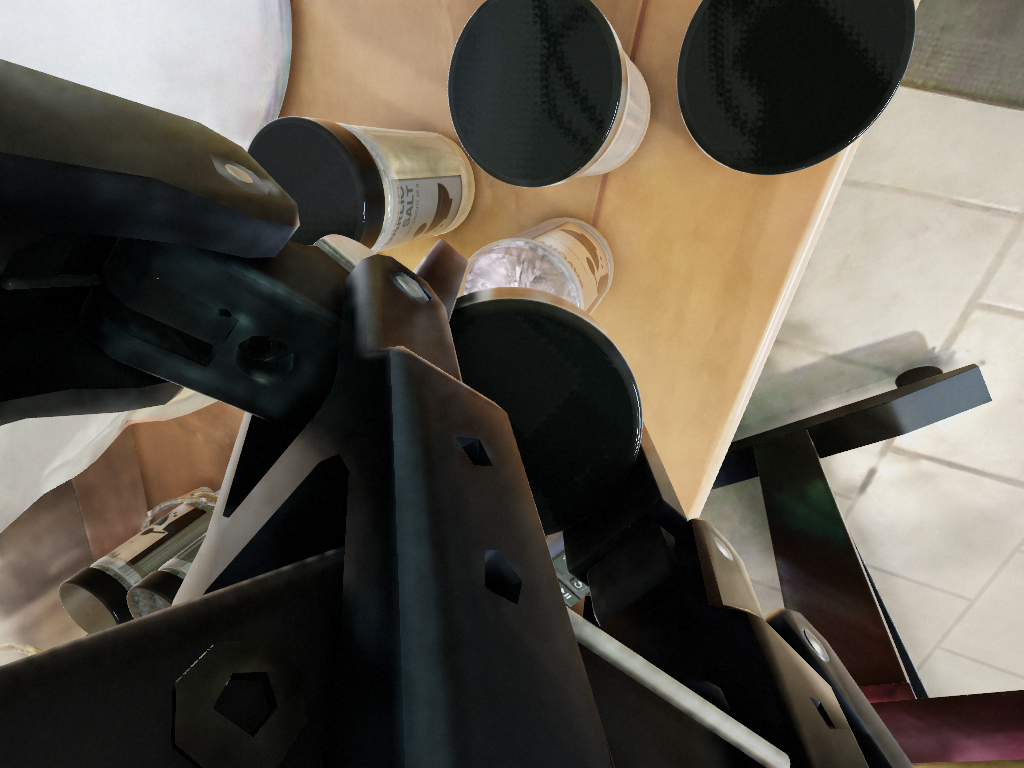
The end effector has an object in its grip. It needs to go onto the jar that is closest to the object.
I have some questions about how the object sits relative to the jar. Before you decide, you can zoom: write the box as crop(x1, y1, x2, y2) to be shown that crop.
crop(250, 150, 780, 680)
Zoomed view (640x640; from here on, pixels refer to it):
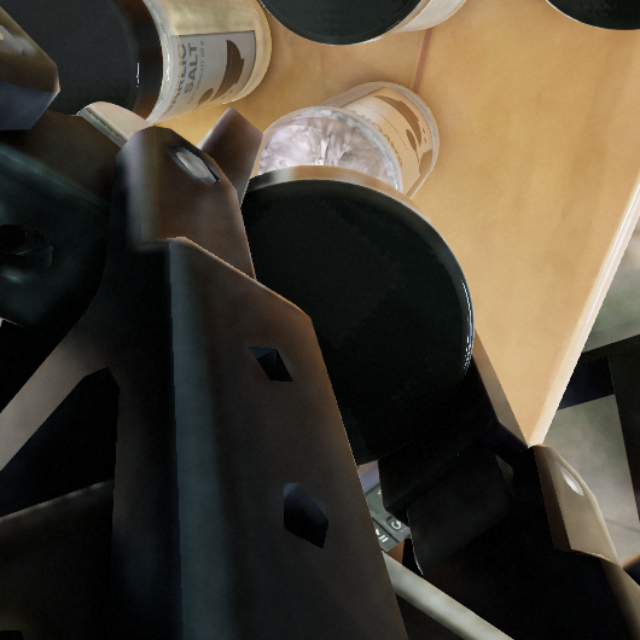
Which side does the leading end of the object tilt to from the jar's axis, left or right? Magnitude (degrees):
Left, 19°
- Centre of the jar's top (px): [318, 192]
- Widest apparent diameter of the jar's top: 163 px
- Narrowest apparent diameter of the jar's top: 148 px
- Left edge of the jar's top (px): [243, 186]
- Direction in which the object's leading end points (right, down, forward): [-0.01, -0.35, 0.94]
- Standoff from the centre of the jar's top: 70.9 mm
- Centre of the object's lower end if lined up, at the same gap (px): [185, 299]
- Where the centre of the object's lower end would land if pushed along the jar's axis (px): [403, 193]
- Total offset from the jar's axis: 23.1 mm
